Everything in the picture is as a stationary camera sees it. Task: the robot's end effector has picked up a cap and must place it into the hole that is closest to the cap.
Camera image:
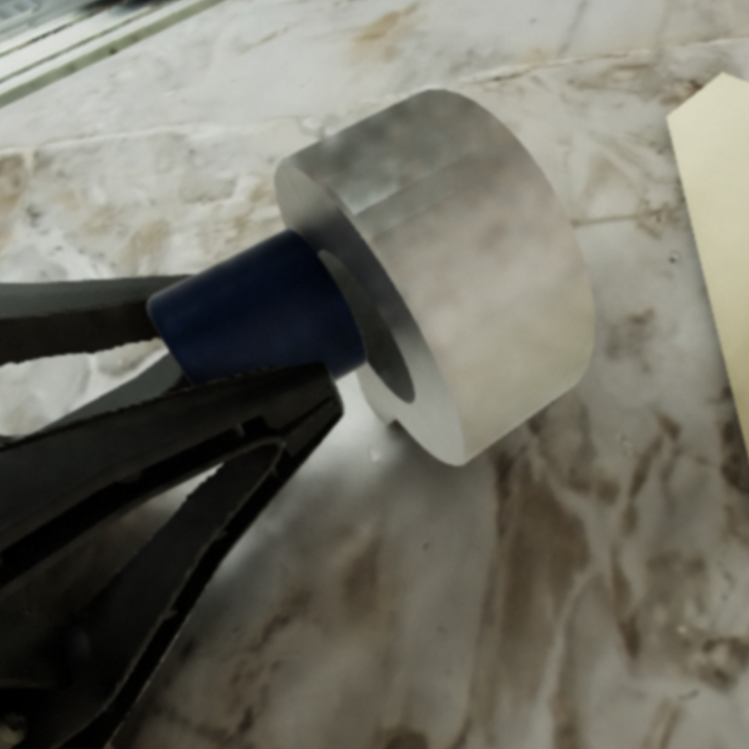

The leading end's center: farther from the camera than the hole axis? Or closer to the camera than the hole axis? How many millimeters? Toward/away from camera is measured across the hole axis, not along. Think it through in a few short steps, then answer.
Leading end at [326, 300], hole at [365, 331]
Gap along the axis ≈ 0.9 mm
Pushed straight in, it lands at [331, 297]
Its miss has a component of 11.9 px farther from the camera
Scale that way ≈ 1.16 px/mm
Offset = 11.9 / 1.16 = 10.3 mm
So: farther, 10.3 mm
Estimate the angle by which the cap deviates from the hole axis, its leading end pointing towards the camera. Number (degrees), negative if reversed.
-1
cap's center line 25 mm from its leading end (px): [194, 372]
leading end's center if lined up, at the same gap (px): [360, 334]
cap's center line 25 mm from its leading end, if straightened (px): [197, 374]
